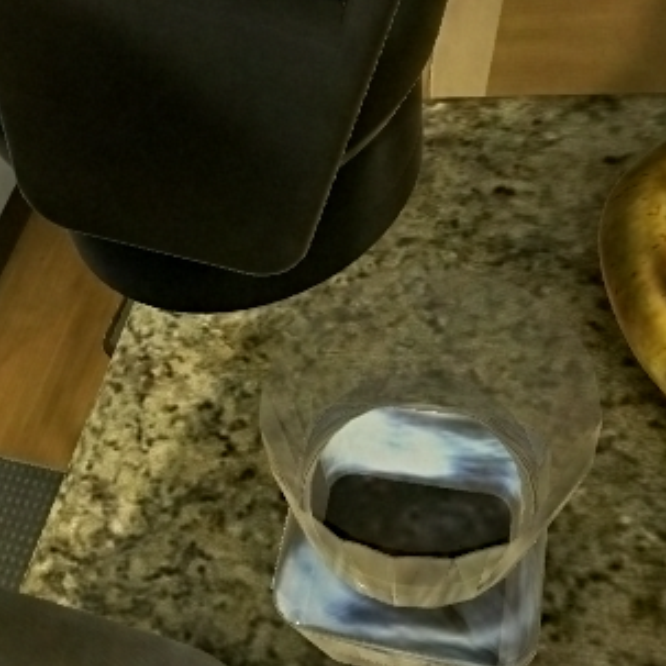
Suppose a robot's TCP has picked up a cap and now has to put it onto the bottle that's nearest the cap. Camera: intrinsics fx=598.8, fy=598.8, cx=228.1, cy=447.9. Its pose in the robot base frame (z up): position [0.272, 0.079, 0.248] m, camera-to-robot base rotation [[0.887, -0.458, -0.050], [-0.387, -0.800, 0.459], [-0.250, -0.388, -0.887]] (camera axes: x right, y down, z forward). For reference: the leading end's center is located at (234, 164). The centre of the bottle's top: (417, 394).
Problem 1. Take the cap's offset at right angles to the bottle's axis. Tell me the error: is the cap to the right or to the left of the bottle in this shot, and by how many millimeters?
To the left, 18.6 millimeters
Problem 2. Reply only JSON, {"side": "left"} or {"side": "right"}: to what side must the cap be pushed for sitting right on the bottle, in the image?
{"side": "right"}
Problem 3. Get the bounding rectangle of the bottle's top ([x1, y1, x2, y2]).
[262, 265, 599, 552]
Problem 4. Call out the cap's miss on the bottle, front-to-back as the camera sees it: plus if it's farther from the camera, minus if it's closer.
+28.9 mm
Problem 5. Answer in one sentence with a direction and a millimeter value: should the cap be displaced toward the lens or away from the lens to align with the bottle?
It should be displaced 28.9 mm toward the lens.
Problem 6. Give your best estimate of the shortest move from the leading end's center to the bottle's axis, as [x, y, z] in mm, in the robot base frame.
[7.7, -33.5, 0.0]
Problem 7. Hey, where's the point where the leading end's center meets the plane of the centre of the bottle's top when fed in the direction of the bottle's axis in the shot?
(263, 258)
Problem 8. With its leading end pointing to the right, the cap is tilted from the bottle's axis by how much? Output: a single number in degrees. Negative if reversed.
-1.4
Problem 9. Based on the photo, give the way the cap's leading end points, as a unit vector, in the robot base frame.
[-0.02, 0.02, -1.00]
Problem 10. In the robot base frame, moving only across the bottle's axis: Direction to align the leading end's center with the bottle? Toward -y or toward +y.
-y
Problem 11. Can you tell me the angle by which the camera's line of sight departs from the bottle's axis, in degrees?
27.8
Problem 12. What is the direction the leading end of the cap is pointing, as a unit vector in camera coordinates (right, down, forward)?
[0.23, 0.38, 0.90]
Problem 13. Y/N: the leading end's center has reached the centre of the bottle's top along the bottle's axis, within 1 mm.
No
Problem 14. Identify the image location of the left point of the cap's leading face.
(68, 204)
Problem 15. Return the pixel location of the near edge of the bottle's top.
(452, 552)
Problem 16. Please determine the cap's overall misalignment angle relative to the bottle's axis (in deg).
1.5
